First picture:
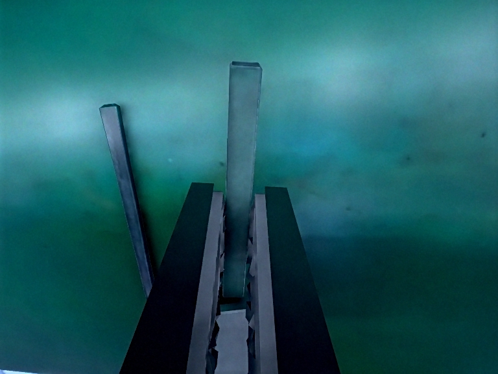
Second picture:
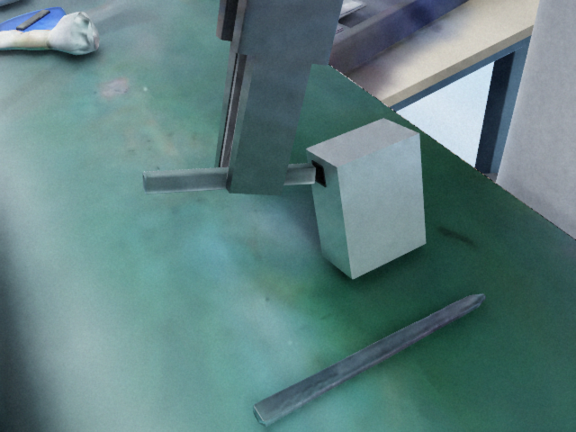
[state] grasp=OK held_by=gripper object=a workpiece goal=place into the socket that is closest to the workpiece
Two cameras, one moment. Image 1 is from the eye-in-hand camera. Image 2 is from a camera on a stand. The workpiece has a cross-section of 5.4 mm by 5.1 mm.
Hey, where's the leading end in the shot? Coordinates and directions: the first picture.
(233, 289)

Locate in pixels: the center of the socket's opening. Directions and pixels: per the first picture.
(226, 294)

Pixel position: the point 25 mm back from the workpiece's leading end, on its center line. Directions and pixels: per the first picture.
(237, 204)

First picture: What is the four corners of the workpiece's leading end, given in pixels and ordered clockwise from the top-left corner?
(223, 280), (243, 280), (243, 298), (222, 298)

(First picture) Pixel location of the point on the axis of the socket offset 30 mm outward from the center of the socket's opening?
(207, 176)

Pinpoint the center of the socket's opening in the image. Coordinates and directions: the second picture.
(318, 173)

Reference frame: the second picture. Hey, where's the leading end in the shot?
(312, 173)

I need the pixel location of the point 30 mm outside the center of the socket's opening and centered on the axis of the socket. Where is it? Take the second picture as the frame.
(232, 209)

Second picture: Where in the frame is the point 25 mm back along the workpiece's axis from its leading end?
(235, 177)

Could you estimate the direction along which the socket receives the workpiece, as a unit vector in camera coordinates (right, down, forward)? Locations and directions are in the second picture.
[0.86, -0.37, 0.36]

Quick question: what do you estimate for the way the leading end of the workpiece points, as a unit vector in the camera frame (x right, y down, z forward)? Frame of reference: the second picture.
[0.94, -0.08, 0.33]

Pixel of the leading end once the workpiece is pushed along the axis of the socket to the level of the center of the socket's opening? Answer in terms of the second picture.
(315, 172)

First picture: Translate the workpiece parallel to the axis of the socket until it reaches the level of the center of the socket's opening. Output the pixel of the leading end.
(233, 293)

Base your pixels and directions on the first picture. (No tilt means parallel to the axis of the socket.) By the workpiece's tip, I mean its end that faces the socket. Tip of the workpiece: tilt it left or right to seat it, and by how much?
Right by 8°

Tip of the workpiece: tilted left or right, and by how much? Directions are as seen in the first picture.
Left by 8°

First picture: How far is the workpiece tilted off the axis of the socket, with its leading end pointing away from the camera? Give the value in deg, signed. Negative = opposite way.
16

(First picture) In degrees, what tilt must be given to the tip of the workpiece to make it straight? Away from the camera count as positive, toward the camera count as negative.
-16°

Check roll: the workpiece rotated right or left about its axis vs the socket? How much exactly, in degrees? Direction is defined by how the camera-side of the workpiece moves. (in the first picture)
2° right

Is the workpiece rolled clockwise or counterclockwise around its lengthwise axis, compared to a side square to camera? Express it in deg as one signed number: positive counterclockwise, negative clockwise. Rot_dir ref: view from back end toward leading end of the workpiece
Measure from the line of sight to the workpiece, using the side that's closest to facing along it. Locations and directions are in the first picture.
2

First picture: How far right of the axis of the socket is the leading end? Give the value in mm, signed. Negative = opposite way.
1.9

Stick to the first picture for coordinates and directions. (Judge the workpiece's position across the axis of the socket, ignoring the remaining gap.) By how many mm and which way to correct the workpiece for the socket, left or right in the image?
1.9 mm left

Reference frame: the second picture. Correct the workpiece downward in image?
Yes
